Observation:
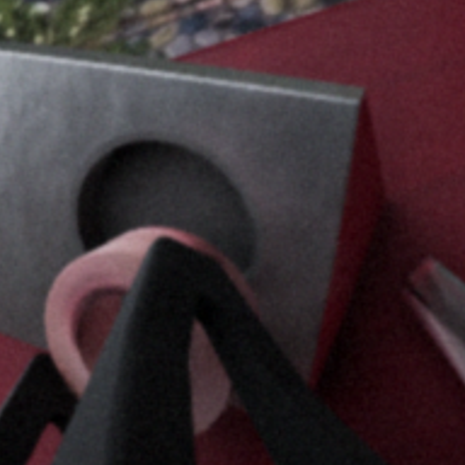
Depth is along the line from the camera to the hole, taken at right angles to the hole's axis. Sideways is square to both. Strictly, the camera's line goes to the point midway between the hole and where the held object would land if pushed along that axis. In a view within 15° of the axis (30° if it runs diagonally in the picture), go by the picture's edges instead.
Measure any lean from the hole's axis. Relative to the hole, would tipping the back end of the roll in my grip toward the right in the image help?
Yes
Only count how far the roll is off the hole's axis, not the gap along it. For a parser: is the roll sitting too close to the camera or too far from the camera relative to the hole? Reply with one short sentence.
It is too far from the camera.
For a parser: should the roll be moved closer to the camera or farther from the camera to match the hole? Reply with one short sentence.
It should be moved closer to the camera.
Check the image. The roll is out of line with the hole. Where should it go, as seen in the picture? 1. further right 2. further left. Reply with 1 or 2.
2
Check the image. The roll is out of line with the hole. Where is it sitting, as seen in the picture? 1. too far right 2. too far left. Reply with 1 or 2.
1
